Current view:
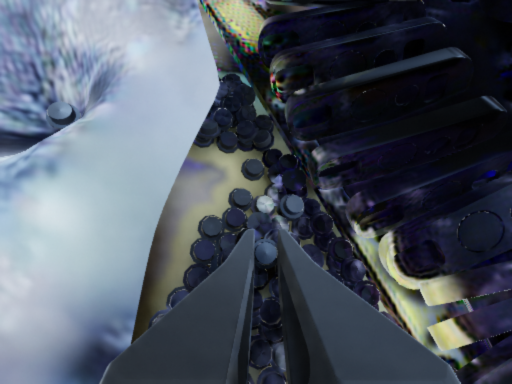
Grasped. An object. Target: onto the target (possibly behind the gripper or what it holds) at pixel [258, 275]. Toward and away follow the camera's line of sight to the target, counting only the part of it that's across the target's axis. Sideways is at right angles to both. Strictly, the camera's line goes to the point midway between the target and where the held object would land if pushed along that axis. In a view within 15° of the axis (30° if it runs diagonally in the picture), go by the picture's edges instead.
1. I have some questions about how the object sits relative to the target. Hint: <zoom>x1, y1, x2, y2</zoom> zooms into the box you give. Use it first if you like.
<zoom>190, 190, 300, 300</zoom>
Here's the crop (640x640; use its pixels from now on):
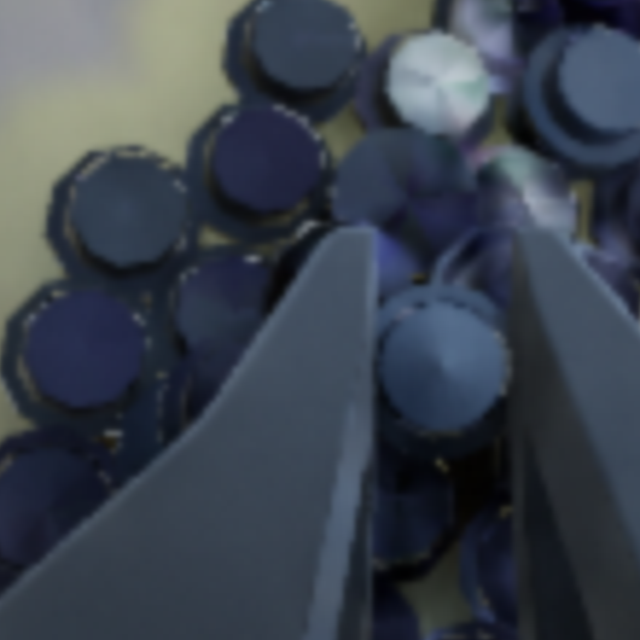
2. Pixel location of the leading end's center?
(439, 371)
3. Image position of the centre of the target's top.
(396, 497)
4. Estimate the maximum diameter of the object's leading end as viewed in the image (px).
177
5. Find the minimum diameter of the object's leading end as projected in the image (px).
169
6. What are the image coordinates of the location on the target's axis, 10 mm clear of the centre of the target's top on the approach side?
(430, 485)
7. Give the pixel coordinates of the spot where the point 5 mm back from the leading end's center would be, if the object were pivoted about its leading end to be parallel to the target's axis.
(457, 360)
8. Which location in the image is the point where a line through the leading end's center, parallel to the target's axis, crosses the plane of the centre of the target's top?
(419, 382)
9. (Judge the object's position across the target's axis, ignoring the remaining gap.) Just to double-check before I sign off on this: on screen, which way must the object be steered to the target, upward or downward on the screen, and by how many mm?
Downward, 7 mm
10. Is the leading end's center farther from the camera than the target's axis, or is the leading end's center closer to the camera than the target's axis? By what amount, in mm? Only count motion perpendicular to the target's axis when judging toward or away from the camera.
6 mm farther
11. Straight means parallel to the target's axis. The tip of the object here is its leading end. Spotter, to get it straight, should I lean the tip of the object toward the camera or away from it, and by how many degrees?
Toward the camera, 14°
